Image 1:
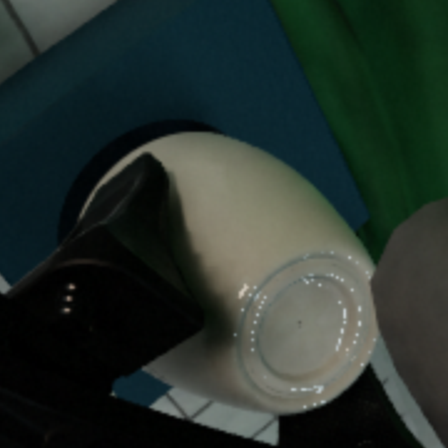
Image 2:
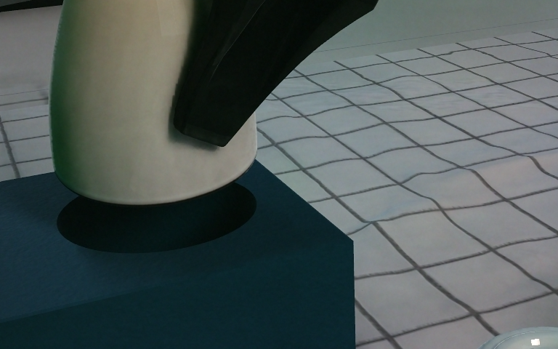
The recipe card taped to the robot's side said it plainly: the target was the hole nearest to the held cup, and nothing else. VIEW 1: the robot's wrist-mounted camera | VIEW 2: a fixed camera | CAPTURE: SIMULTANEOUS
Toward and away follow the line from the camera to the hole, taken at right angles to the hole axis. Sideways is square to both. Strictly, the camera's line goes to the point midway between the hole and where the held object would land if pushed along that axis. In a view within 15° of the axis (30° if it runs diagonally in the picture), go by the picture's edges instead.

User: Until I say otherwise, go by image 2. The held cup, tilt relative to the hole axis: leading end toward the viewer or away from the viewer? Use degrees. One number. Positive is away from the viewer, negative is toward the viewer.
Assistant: 11
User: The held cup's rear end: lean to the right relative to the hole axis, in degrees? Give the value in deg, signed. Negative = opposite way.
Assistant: 1
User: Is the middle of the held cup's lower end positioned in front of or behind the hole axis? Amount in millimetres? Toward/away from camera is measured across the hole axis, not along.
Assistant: 2.8 mm in front
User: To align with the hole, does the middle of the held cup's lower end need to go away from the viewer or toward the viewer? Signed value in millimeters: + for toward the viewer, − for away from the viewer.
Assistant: -2.8
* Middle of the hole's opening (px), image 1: (163, 224)
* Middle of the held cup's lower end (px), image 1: (187, 248)
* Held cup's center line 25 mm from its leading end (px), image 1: (219, 270)
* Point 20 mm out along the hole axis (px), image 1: (188, 248)
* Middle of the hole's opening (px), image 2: (157, 209)
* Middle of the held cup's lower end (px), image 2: (156, 153)
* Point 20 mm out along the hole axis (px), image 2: (152, 161)
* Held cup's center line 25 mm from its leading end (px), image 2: (151, 94)
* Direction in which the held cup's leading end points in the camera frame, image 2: [0.00, 0.84, 0.54]
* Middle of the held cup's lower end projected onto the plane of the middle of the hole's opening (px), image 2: (162, 211)
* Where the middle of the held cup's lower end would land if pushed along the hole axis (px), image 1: (157, 220)
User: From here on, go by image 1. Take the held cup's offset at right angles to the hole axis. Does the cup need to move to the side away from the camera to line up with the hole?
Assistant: Yes
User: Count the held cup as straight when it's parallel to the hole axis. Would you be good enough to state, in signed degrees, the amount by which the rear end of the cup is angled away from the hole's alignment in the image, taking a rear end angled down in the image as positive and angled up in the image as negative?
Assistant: -4°
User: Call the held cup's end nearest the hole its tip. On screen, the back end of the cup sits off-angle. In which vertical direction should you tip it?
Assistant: Down
